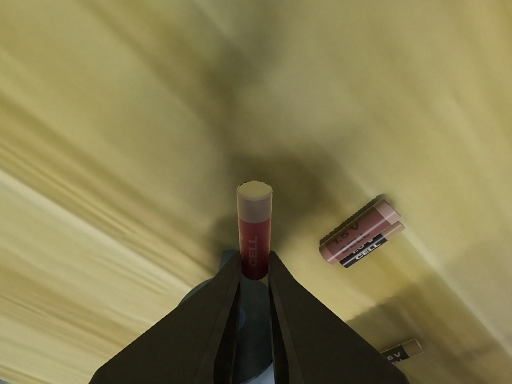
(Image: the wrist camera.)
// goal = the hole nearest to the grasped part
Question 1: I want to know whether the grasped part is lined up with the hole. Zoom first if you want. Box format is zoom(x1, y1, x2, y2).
zoom(160, 110, 380, 330)
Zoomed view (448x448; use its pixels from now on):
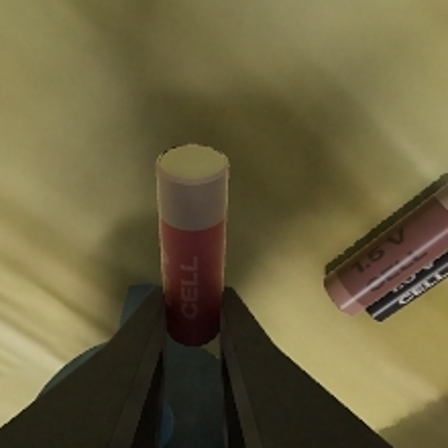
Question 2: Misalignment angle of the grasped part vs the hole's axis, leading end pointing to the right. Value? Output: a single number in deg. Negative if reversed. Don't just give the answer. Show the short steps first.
Leading end at (193, 326)
50 mm back along its center line: (192, 162)
If it were straight, that would be at (192, 149)
The difference has a component of 2.0 px to the left
At about 4.94 px/mm, that's 2.0 / 4.94 = 0.4 mm
Its rear end leans asin(0.4 / 50) = 0° that way
=> 0
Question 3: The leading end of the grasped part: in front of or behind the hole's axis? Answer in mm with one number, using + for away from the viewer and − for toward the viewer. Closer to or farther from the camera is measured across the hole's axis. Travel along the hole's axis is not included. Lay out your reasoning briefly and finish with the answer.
Leading end at (193, 326), hole at (138, 423)
Gap along the axis ≈ 13.4 mm
Pushed straight in, it lands at (193, 362)
Its miss has a component of 55.2 px away from the viewer
Scale that way ≈ 3.52 px/mm
Offset = 55.2 / 3.52 = 15.7 mm
=> 15.7
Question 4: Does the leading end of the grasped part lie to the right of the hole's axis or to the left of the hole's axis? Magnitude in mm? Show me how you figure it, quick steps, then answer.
Leading end at (193, 326), hole at (138, 423)
Gap along the axis ≈ 13.4 mm
Pushed straight in, it lands at (193, 362)
Its miss has a component of 57.9 px to the right
Scale that way ≈ 3.95 px/mm
Offset = 57.9 / 3.95 = 14.7 mm
=> 14.7 mm right
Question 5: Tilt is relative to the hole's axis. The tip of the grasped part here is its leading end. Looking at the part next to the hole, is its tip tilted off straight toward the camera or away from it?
Its tip is tilted off away from the camera.
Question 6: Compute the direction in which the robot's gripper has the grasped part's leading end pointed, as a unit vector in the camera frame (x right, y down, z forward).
[0.00, 0.84, 0.54]
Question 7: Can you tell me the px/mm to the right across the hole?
4.3
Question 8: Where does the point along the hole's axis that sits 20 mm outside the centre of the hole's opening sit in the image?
(132, 364)
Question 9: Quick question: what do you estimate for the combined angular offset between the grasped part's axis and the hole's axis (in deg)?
6
